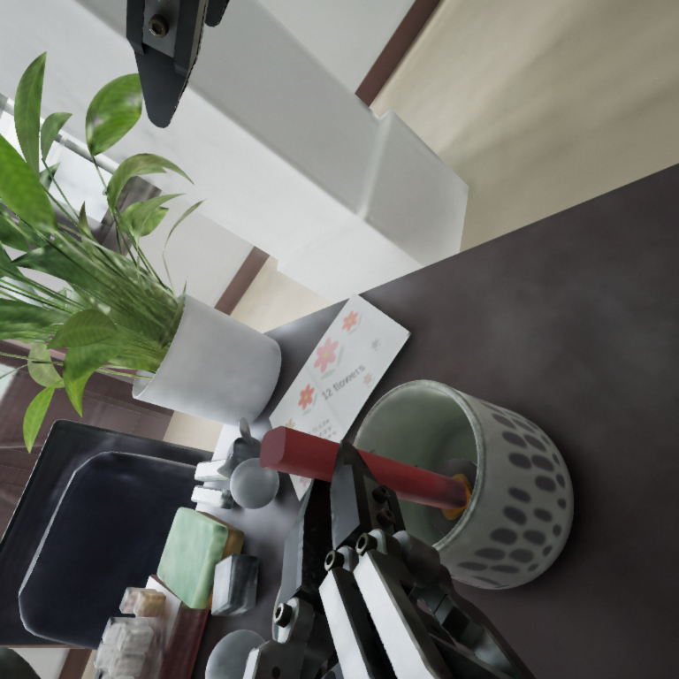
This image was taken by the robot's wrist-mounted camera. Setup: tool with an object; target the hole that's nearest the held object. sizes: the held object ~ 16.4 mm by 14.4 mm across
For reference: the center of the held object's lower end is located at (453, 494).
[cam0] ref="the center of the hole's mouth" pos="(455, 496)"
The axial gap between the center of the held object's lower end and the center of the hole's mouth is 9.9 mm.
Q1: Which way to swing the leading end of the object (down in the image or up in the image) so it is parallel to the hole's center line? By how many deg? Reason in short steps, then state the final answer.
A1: Leading end at (453, 494)
50 mm back along its center line: (394, 479)
If it were straight, that would be at (391, 474)
The difference has a component of 3.3 px down in the image
At about 2.14 px/mm, that's 3.3 / 2.14 = 1.5 mm
Its rear end leans asin(1.5 / 50) = 2° that way, so its leading end points up in the image
=> Down, 2°
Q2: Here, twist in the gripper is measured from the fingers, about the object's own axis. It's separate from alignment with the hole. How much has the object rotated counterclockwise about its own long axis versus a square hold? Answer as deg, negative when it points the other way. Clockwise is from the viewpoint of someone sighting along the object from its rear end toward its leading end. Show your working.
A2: Across its leading end, its midline runs from (451, 481) to (454, 508)
Square in the fingers, that would run from (445, 484) to (460, 505)
So it's rolled about 31° clockwise
=> -31
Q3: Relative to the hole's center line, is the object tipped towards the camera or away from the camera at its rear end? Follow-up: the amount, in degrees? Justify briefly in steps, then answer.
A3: If it were straight, the object would be seen about 37° from end-on
It's seen about 34° from end-on
Its rear end leans 37 - 34 = 3° towards the camera, so its leading end points away from the camera
=> Towards, 3°
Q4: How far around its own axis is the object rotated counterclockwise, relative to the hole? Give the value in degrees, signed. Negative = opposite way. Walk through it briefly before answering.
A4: Across its leading end, its midline runs from (451, 481) to (454, 508)
Matched to the hole, that would run from (447, 482) to (458, 507)
So it's rolled about 20° clockwise
=> -20
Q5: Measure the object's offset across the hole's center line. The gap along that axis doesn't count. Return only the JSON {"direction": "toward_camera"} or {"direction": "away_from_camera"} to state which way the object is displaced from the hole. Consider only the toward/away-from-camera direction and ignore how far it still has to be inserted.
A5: {"direction": "toward_camera"}
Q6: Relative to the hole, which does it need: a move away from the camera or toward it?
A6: away
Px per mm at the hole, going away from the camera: 1.5
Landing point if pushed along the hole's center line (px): (463, 498)
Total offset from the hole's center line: 5.8 mm
